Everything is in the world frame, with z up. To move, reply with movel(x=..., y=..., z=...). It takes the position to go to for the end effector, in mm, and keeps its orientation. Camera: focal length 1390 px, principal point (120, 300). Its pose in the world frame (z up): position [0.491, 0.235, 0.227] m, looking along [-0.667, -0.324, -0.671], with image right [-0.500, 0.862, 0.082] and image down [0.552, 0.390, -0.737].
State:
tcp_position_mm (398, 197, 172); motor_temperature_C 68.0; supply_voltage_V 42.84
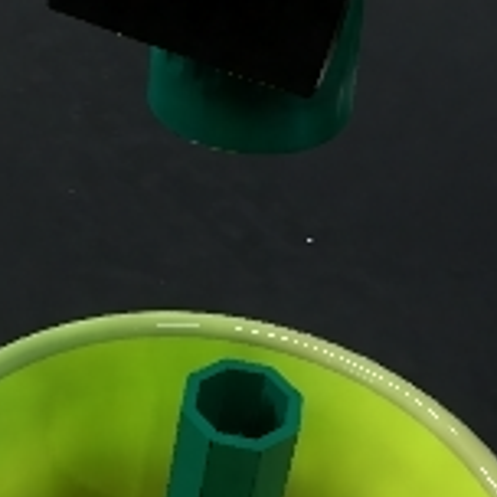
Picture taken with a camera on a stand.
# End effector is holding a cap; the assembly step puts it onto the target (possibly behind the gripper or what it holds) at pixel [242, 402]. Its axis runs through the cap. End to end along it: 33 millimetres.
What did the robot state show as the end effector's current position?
(398, 197, 172)
